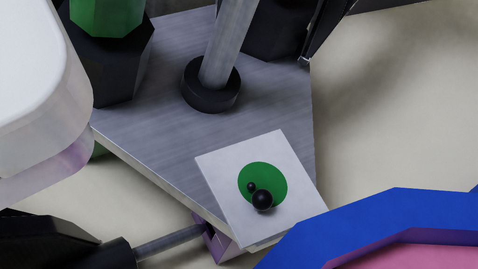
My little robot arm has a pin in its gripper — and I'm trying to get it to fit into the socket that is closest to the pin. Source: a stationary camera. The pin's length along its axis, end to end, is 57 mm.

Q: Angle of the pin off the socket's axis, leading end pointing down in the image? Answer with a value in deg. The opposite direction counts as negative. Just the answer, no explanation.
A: -1
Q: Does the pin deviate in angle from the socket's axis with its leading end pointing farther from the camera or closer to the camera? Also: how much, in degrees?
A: 0°
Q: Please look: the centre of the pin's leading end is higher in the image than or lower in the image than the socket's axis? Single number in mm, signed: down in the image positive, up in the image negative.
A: -1
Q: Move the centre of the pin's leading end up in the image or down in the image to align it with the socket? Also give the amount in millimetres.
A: down, 1 mm
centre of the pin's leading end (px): (206, 226)
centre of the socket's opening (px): (209, 228)
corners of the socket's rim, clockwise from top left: (207, 216), (214, 231), (211, 239), (203, 224)
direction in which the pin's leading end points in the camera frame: [0.85, -0.29, 0.44]
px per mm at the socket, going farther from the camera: 1.0
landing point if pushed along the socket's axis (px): (210, 225)
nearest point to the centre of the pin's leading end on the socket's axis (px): (205, 229)
